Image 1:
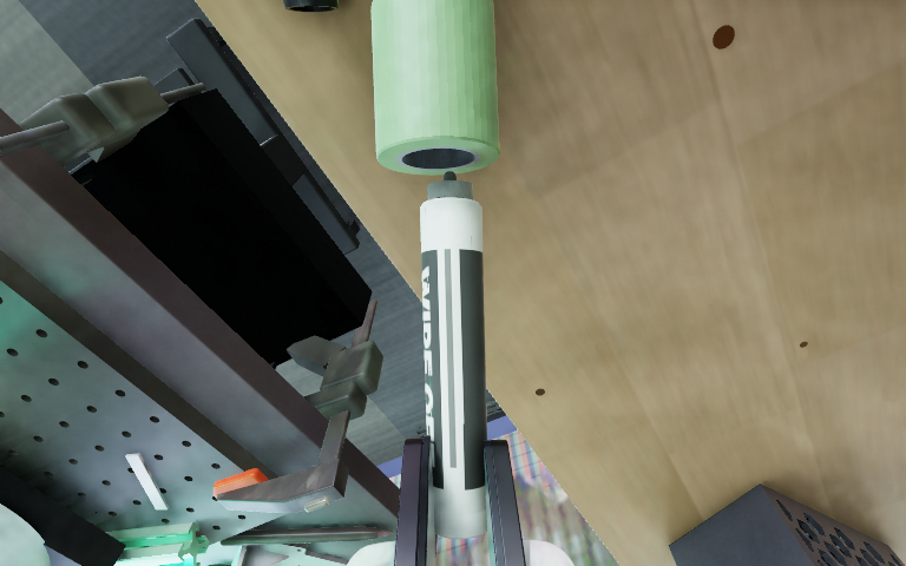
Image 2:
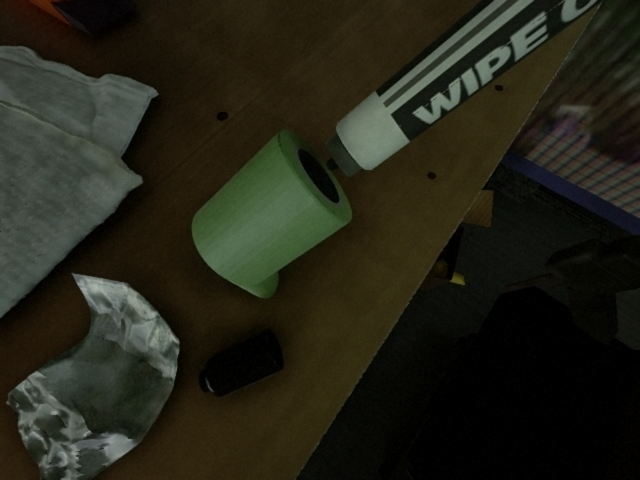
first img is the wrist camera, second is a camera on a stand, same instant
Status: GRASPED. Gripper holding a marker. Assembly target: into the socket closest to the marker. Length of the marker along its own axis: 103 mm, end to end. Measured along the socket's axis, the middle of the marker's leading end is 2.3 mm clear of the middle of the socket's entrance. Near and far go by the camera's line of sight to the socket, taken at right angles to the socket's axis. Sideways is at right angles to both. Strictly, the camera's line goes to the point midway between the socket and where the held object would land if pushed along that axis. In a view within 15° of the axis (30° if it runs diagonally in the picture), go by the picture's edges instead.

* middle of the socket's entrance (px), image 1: (438, 159)
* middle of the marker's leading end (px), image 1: (449, 171)
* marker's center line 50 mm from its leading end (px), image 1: (454, 344)
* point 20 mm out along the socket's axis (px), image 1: (441, 230)
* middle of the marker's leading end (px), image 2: (327, 168)
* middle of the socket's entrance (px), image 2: (319, 175)
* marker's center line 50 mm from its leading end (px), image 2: (485, 42)
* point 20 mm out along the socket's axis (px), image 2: (374, 131)
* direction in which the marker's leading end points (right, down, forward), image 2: [-0.76, 0.50, 0.40]
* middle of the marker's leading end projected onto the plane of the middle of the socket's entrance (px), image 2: (322, 172)
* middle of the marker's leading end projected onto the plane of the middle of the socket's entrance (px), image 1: (449, 163)
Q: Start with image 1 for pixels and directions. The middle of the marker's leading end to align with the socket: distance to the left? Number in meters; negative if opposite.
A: 0.0031
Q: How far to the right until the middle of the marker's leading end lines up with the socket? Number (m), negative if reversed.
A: -0.0031
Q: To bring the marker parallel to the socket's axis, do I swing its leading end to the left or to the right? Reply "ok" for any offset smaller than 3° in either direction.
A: ok
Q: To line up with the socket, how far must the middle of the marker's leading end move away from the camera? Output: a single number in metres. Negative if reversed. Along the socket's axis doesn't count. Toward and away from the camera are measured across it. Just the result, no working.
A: -0.0040
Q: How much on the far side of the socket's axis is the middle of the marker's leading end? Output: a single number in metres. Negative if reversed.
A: 0.0040
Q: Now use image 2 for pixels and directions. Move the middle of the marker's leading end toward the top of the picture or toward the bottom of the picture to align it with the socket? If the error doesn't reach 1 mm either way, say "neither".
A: neither
